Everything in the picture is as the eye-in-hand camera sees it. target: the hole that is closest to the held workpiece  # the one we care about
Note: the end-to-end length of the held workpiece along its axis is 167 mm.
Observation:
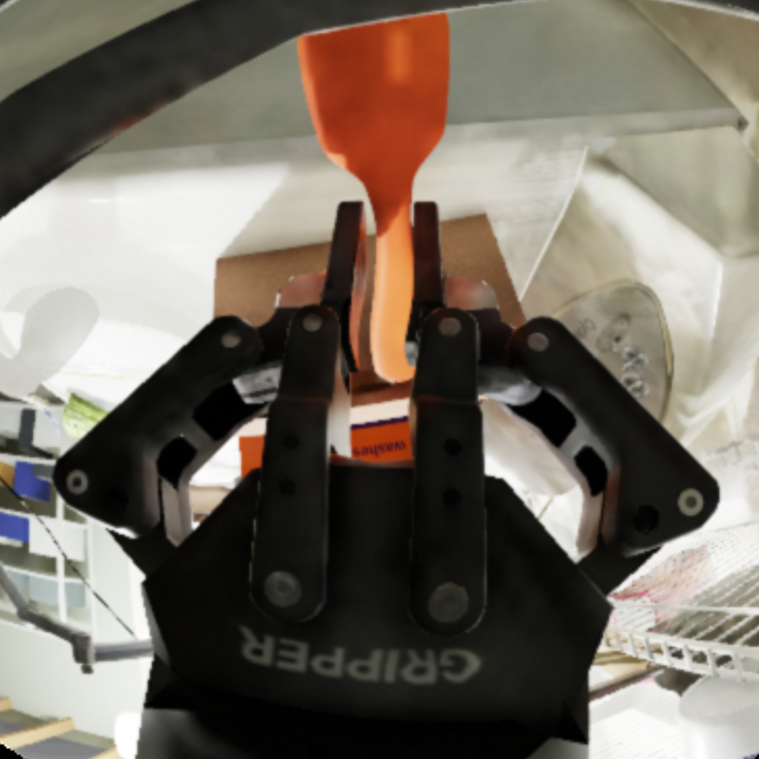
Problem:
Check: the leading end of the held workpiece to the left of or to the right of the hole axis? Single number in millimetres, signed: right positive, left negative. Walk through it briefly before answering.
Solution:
Leading end at [402, 375], hole at [365, 381]
Gap along the axis ≈ 2.7 mm
Pushed straight in, it lands at [402, 377]
Its miss has a component of 37.1 px right
Scale that way ≈ 2.28 px/mm
Offset = 37.1 / 2.28 = 16.3 mm
Answer: 16.3
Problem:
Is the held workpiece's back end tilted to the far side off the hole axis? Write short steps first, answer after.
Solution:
Leading end at [402, 375]
50 mm back along its center line: [396, 308]
If it were straight, that would be at [395, 329]
The difference has a component of 20.9 px to the far side
At about 2.52 px/mm, that's 20.9 / 2.52 = 8.3 mm
Its back end leans asin(8.3 / 50) = 10° that way, so its leading end points to the near side
Answer: Yes
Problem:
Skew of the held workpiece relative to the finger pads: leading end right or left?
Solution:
Right
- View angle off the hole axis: 19°
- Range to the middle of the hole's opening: 22.3 cm
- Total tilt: 10°
